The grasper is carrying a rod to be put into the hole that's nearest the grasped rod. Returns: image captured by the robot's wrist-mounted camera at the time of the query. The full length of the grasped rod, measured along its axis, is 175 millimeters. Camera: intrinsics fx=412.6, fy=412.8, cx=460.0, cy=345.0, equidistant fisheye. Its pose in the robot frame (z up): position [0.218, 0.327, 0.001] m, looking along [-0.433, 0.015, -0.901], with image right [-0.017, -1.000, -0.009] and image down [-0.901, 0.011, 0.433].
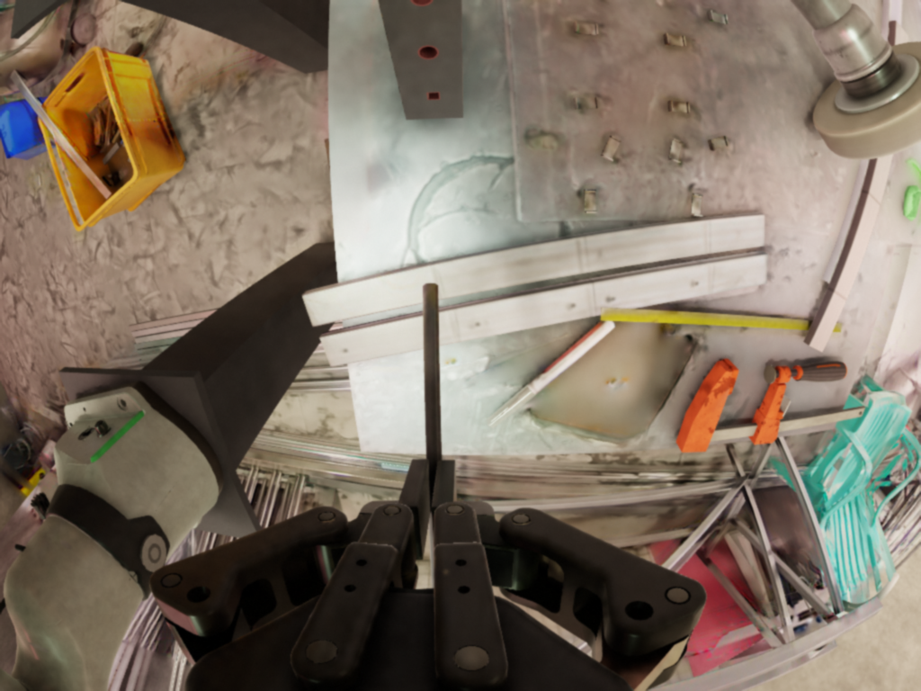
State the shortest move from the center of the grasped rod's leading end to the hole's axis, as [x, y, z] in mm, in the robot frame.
[3.9, 2.1, 6.8]
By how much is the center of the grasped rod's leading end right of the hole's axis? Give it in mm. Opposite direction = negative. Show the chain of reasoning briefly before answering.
Leading end at (430, 284), hole at (428, 52)
Gap along the axis ≈ 112.2 mm
Pushed straight in, it lands at (434, 62)
Its miss has a component of 6.1 px right
Scale that way ≈ 2.11 px/mm
Offset = 6.1 / 2.11 = 2.9 mm
=> 2.9
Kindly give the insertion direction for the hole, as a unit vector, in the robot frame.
[0.87, 0.00, -0.50]
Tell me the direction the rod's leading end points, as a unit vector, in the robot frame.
[0.88, 0.01, -0.47]
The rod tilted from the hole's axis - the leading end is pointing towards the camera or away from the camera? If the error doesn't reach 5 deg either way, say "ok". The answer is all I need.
ok
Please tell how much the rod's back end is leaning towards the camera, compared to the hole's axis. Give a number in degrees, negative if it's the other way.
-1
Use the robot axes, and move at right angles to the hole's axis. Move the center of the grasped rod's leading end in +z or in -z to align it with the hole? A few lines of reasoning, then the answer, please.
Move right ≈ -2.9 mm, along [-0.05, -1.00, -0.08]
Move away from the camera ≈ -7.6 mm, along [-0.49, 0.10, -0.86]
z: -2.9 × -0.08 + -7.6 × -0.86 = 6.8 mm
=> +z
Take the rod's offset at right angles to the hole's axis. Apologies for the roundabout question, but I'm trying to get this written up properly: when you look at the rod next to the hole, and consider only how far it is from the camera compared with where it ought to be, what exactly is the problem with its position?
It's too far from the camera
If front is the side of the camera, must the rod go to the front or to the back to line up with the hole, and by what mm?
To the front, 7.6 mm.
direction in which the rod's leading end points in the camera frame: [-0.02, -1.00, 0.05]
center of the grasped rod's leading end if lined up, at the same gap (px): (422, 279)
